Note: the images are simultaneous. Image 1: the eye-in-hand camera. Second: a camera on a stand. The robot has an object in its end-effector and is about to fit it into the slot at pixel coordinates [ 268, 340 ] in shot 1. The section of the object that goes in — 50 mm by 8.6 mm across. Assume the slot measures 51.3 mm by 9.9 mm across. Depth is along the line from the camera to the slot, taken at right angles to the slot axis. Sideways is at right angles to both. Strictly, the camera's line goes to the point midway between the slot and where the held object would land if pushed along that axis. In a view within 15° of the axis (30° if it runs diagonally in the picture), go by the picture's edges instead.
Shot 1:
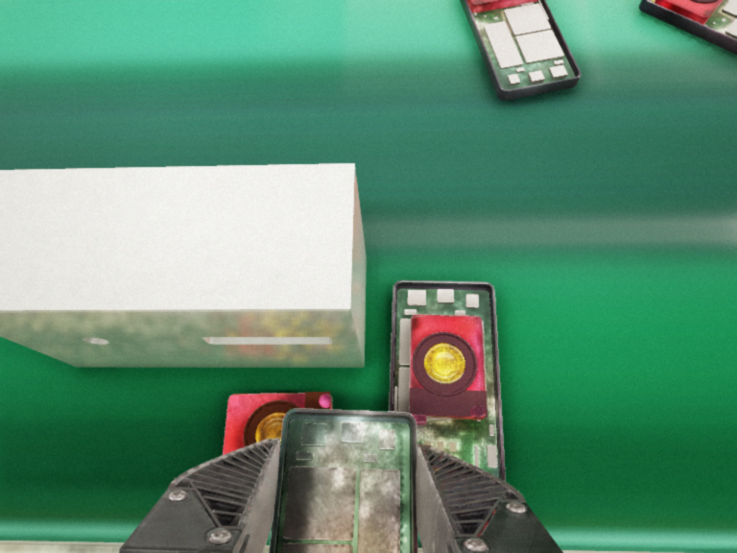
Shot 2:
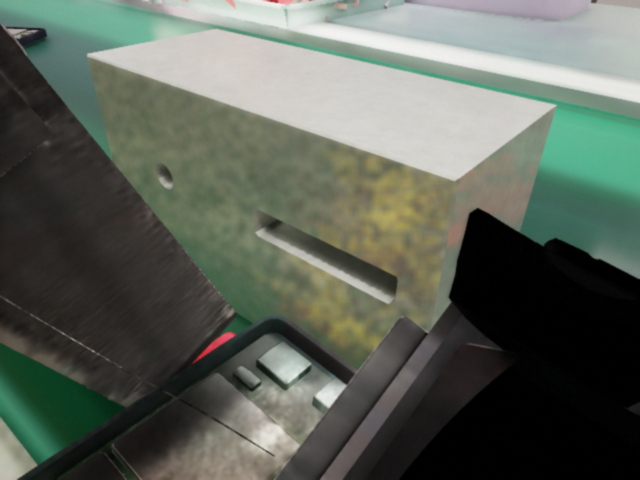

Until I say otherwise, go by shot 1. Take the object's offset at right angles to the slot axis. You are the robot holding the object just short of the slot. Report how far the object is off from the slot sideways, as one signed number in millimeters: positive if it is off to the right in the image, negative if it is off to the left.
+33.7 mm
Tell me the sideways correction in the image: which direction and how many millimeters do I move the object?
Left, 33.7 mm
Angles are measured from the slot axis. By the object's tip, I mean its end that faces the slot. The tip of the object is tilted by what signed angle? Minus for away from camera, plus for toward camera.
-3°
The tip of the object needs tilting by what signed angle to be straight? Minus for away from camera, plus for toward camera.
+3°
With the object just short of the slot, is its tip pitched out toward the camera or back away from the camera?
Back away from the camera
